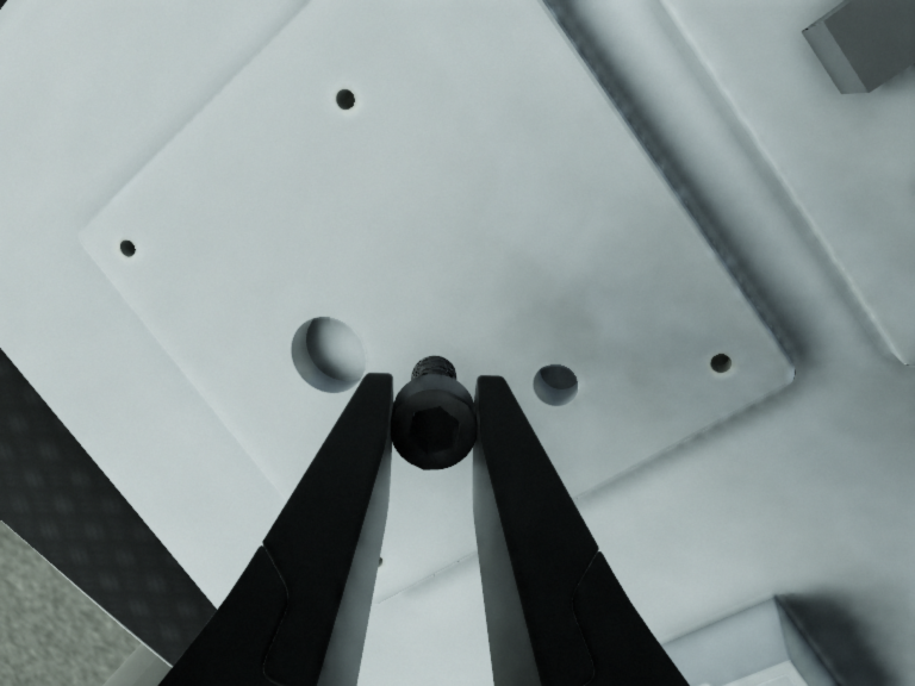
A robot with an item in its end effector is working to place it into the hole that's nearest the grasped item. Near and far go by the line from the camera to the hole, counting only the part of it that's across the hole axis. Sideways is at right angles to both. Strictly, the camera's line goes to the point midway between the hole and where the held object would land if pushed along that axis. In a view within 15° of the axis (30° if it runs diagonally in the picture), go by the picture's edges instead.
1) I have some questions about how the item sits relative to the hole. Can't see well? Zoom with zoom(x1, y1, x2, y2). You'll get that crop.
zoom(220, 160, 600, 540)
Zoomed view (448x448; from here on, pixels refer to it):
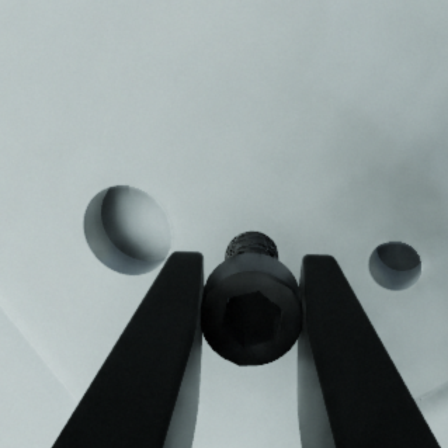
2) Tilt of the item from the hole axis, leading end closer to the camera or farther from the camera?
Farther
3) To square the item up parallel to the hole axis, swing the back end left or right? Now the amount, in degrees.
Left, 12°
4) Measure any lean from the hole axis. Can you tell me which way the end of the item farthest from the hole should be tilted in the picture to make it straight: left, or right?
Left
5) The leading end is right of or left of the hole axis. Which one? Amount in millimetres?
Left, 21.4 mm
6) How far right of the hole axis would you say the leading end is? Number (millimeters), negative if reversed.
-21.4
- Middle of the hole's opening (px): (395, 266)
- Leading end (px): (251, 255)
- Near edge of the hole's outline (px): (407, 245)
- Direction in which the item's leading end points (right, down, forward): [-0.03, -0.24, 0.97]
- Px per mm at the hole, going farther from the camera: 5.4
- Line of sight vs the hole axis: 22°
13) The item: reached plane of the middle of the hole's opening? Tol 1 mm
No
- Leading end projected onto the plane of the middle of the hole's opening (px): (277, 222)
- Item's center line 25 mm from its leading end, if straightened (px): (200, 322)
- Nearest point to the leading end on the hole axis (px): (382, 306)
